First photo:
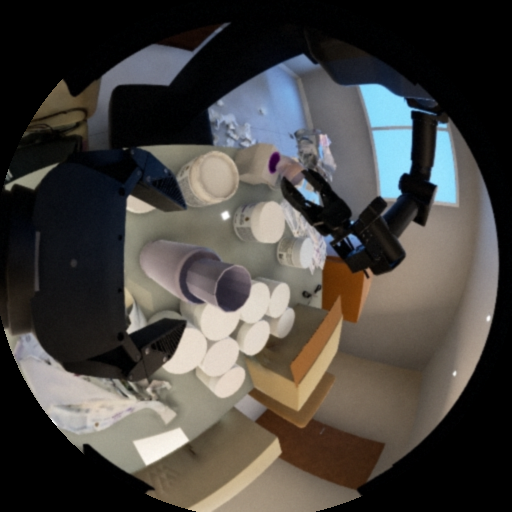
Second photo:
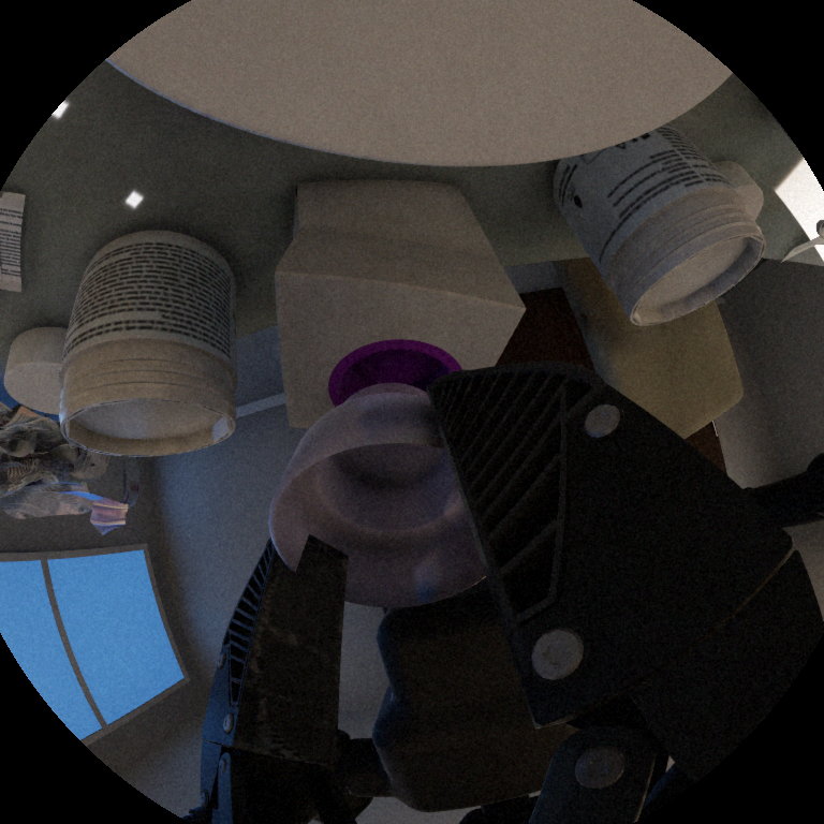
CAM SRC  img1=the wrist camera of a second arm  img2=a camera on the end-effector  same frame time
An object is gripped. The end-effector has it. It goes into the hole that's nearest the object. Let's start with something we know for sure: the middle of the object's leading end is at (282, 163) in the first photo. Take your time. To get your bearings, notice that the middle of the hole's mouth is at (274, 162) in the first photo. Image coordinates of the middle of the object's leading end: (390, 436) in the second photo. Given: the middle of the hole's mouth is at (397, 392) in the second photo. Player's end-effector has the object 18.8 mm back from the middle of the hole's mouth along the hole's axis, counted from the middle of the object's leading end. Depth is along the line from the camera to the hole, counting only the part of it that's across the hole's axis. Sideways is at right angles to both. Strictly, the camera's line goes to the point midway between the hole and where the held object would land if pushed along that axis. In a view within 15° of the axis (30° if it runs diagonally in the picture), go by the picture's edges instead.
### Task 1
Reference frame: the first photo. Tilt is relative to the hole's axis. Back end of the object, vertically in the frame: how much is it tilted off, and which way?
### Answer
28°, down
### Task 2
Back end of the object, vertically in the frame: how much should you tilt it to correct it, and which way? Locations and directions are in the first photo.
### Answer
28°, up
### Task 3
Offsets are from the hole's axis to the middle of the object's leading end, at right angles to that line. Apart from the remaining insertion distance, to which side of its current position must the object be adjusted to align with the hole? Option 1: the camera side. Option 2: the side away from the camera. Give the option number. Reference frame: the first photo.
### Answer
1
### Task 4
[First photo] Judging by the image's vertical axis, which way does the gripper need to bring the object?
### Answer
Down
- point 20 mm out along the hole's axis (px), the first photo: (281, 164)
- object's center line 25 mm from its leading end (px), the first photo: (289, 169)
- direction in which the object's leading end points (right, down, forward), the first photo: [-0.61, -0.78, 0.14]
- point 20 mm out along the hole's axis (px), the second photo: (399, 432)
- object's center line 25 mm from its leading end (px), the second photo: (392, 474)
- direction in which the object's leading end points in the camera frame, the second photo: [-0.07, -0.43, 0.90]
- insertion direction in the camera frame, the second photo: [-0.06, -0.80, 0.59]
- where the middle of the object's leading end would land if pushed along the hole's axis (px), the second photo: (389, 398)
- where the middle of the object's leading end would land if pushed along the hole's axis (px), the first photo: (275, 161)
